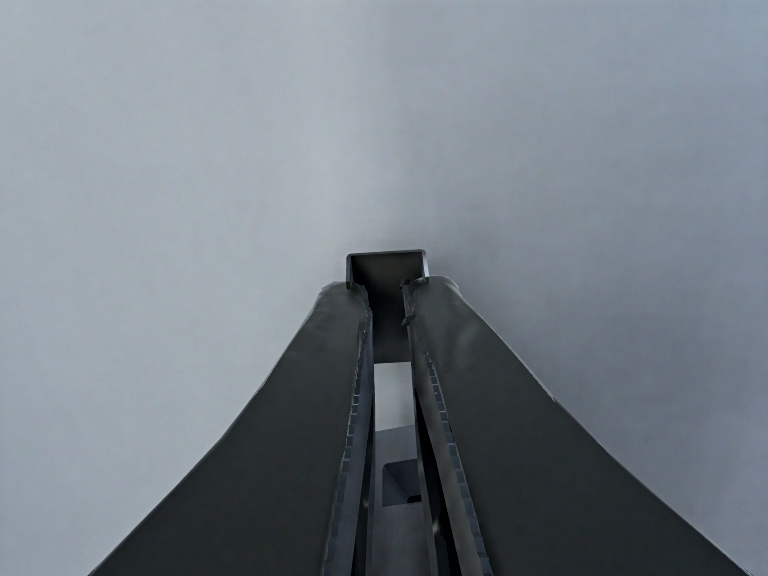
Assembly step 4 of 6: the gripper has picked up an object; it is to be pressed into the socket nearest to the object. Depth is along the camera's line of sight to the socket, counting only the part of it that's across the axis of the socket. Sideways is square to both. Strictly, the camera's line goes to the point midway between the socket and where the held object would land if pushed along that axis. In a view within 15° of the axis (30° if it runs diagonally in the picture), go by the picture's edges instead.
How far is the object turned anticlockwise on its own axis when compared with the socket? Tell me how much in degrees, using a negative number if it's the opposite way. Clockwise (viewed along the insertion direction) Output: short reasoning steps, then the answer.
Across its leading end, its midline runs from [361, 375] to [426, 372]
Matched to the socket, that would run from [361, 374] to [427, 372]
So it's rolled about 2° anticlockwise
Final answer: 2

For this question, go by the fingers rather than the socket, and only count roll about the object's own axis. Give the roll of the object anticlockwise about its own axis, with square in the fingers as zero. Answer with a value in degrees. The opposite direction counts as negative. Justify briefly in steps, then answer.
Across its leading end, its midline runs from [361, 375] to [426, 372]
Square in the fingers, that would run from [361, 375] to [426, 372]
So it's rolled about 0°
Final answer: 0

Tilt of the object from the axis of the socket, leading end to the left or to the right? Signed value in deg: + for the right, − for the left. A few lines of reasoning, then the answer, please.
Leading end at [394, 373]
20 mm back along its center line: [387, 271]
If it were straight, that would be at [339, 279]
The difference has a component of 43.9 px to the right
At about 8.48 px/mm, that's 43.9 / 8.48 = 5.2 mm
Its rear end leans asin(5.2 / 20) = 15° that way, so its leading end points to the left
Final answer: -15

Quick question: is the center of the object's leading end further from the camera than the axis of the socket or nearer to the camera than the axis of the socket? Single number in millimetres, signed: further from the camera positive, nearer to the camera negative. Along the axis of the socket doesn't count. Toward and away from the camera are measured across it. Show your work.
Leading end at [394, 373], socket at [418, 479]
Gap along the axis ≈ 14.1 mm
Pushed straight in, it lands at [422, 422]
Its miss has a component of 44.5 px further from the camera
Scale that way ≈ 5.74 px/mm
Offset = 44.5 / 5.74 = 7.8 mm
Final answer: 7.8

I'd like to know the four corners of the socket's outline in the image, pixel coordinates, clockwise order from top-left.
[382, 464], [453, 452], [457, 496], [382, 507]

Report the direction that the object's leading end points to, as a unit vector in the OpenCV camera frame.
[0.05, 0.71, 0.70]

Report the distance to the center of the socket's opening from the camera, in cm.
8.5 cm
